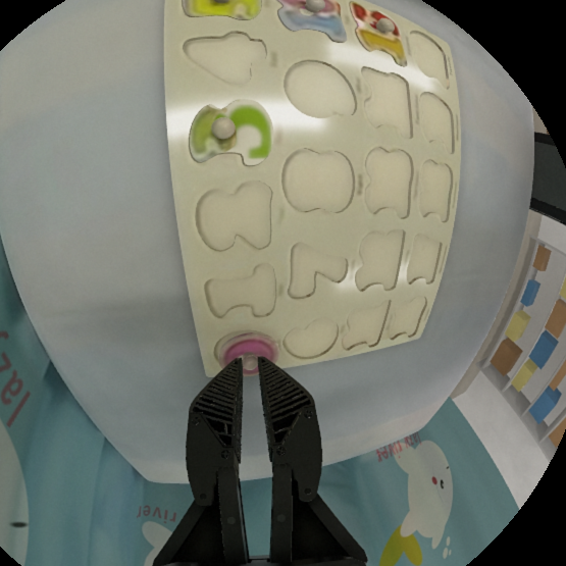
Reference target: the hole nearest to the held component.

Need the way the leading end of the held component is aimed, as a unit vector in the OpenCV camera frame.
[-0.14, -0.44, 0.89]
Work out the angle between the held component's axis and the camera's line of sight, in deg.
40.5°
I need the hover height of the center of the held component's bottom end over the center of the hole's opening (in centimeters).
0.53 cm
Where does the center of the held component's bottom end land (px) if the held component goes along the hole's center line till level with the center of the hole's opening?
[248, 350]
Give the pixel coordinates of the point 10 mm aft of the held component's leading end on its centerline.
[251, 364]
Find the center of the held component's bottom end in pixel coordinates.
[249, 355]
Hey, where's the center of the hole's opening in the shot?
[243, 351]
